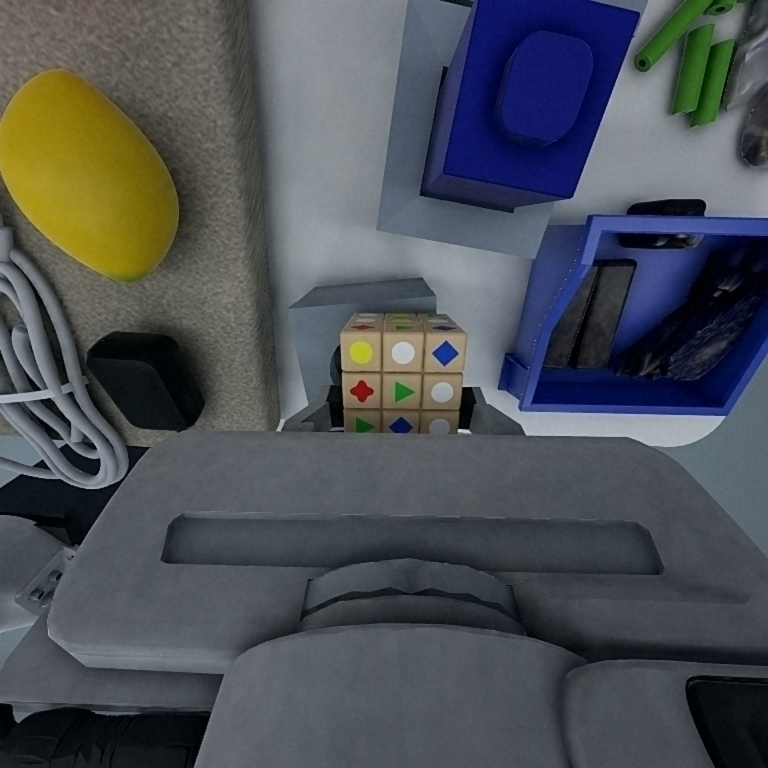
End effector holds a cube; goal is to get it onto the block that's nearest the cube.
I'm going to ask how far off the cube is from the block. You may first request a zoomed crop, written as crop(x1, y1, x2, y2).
crop(210, 180, 560, 530)
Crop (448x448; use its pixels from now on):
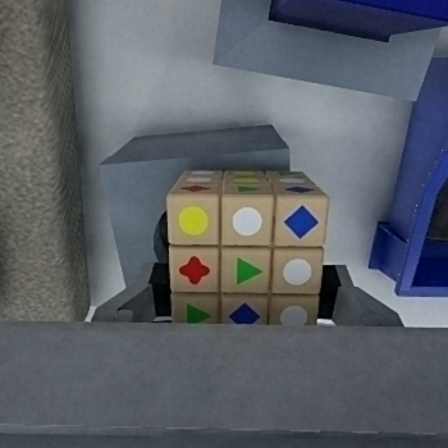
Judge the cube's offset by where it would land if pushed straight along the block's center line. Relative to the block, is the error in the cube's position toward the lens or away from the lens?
Toward the lens
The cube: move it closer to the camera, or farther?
Farther
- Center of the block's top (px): (203, 244)
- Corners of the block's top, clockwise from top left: (97, 164), (290, 148), (292, 312), (132, 322)
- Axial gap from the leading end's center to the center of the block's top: 4.2 mm
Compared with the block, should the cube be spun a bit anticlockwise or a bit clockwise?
anticlockwise
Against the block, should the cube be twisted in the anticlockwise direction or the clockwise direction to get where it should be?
anticlockwise
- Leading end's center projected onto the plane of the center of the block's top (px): (242, 224)
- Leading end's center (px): (242, 227)
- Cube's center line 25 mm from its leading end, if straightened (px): (244, 248)
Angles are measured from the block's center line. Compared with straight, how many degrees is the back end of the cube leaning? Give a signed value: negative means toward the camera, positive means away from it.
-5°
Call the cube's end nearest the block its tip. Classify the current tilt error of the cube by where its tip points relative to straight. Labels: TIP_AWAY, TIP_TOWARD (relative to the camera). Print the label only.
TIP_AWAY
